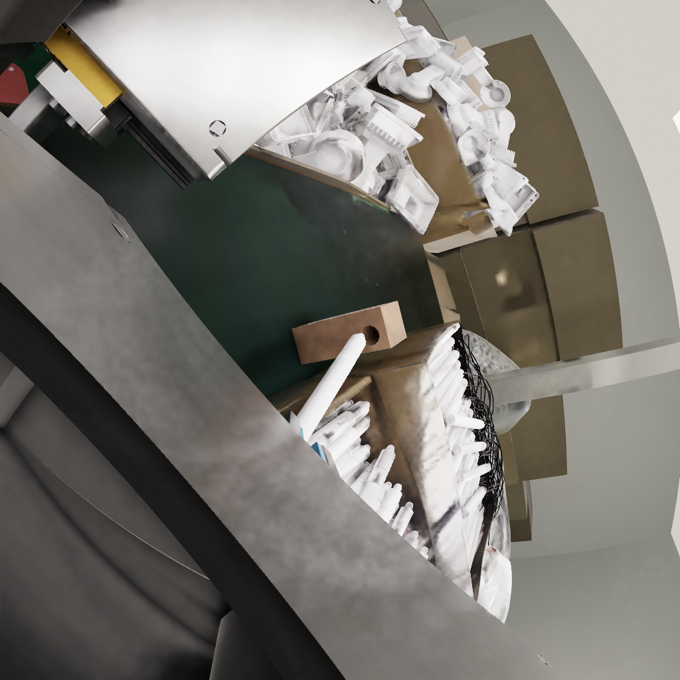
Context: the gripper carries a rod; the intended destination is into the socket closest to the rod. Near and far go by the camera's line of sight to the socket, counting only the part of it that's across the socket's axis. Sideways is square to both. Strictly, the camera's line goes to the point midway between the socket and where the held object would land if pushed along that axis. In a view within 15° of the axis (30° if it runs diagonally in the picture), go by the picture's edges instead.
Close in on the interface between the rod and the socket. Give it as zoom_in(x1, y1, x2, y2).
zoom_in(330, 280, 430, 380)
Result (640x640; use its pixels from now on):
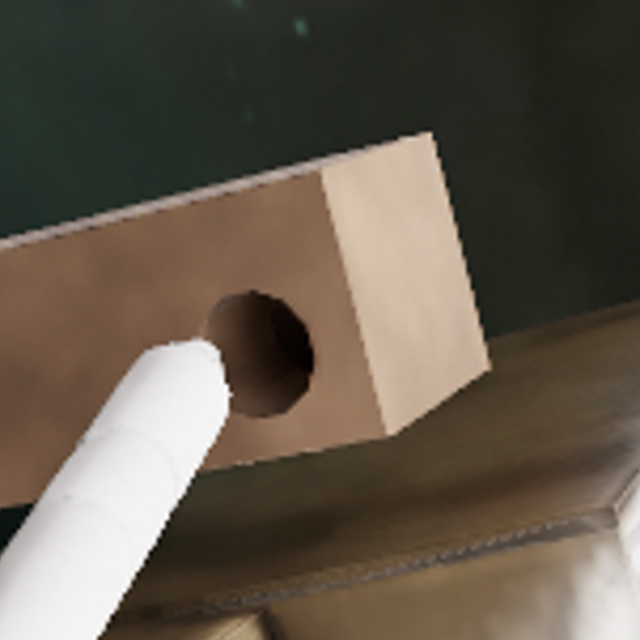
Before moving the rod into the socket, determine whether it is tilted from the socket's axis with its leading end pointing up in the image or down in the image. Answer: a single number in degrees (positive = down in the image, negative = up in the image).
-15
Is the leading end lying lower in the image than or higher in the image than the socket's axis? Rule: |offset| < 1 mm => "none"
Higher
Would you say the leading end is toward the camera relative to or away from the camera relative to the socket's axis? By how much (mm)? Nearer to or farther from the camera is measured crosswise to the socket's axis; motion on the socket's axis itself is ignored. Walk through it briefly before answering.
Leading end at [198, 361], socket at [254, 355]
Gap along the axis ≈ 24.4 mm
Pushed straight in, it lands at [281, 320]
Its miss has a component of 39.9 px toward the camera
Scale that way ≈ 7.44 px/mm
Offset = 39.9 / 7.44 = 5.4 mm
Answer: Toward, 5.4 mm
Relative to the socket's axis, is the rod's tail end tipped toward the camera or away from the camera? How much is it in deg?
Toward, 1 degree
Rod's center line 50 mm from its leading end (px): [53, 589]
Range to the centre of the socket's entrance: 27.4 cm
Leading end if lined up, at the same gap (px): [169, 398]
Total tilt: 15 degrees
